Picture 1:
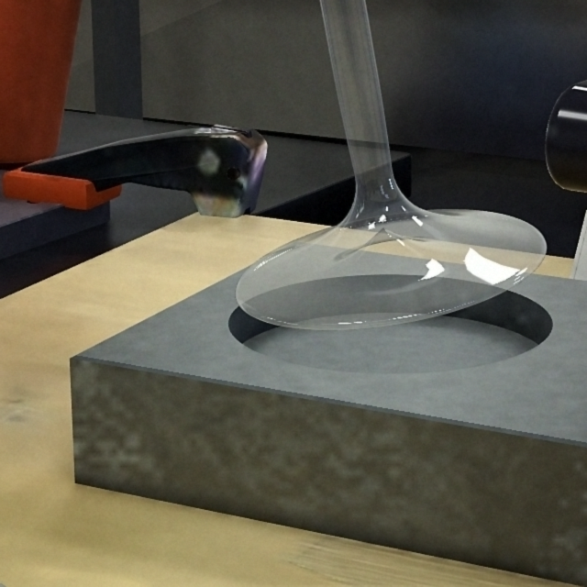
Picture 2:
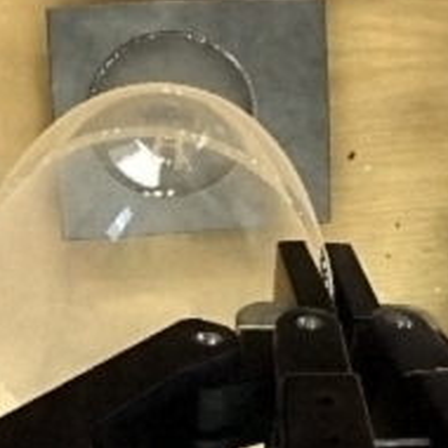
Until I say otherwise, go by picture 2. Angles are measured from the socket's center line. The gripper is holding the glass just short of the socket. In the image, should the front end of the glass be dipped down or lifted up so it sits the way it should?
down
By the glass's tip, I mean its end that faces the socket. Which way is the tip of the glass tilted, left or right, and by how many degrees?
Right, 6.6 degrees
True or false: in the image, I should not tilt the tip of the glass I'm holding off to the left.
False
